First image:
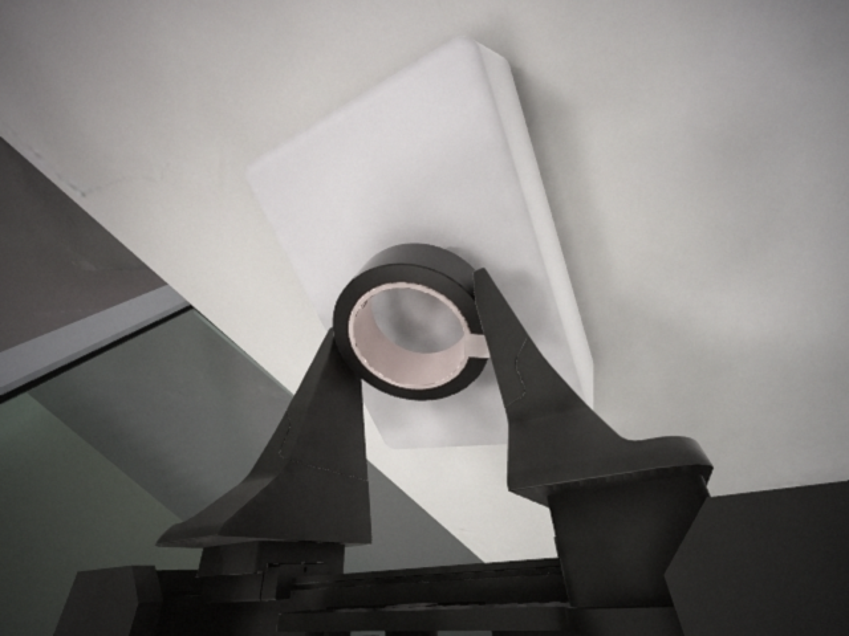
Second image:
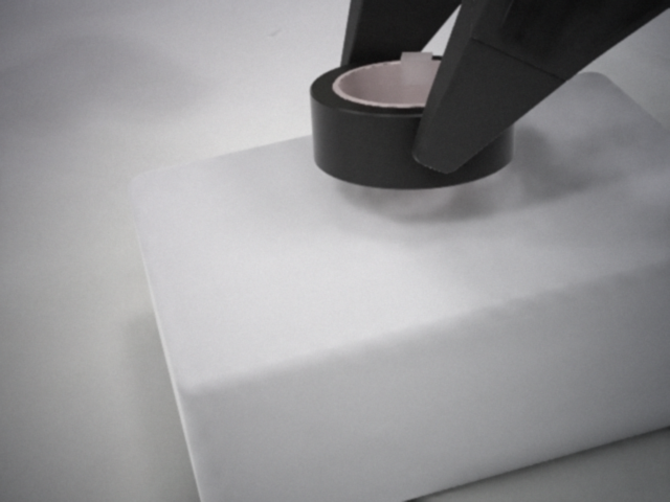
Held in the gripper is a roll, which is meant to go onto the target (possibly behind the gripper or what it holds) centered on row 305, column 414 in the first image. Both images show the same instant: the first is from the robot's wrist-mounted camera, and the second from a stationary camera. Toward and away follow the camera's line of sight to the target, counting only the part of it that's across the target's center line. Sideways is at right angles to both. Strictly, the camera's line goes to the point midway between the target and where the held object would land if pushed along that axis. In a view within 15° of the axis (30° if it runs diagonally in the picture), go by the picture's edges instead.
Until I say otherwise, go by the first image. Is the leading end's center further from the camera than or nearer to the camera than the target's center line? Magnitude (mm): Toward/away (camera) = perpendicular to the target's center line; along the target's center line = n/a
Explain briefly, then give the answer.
The first image: leading end at (420, 311), target at (414, 305)
The second image: leading end at (413, 153), target at (425, 198)
Let g be the gap along the axis, d the offset away from the first image's camera, and s the offset to the right in the first image
s ≈ 3.2 mm
In the first image it looks 0.4 mm out along the axis: 0.55 g + 0.83 d - 0.02 s = 0.4
In the second image it looks 12.1 mm out along the axis: 0.85 g - 0.36 d + 0.38 s = 12.1
Solving: g = 10.2 mm, d = -6.2 mm
Answer: nearer, 6.2 mm
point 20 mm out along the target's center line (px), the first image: (394, 327)
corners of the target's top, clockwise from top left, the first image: (238, 169), (466, 30), (593, 442), (387, 451)
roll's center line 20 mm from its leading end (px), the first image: (408, 339)
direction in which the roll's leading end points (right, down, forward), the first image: [0.19, -0.49, 0.85]
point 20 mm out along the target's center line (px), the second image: (420, 132)
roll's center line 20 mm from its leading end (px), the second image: (411, 82)
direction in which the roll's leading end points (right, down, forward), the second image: [0.05, 0.91, 0.42]
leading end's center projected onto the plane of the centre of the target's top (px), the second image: (416, 186)
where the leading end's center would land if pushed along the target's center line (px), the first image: (429, 300)
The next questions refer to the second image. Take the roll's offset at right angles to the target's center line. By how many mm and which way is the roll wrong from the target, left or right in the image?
2.4 mm left
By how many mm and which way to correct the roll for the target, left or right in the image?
2.4 mm right
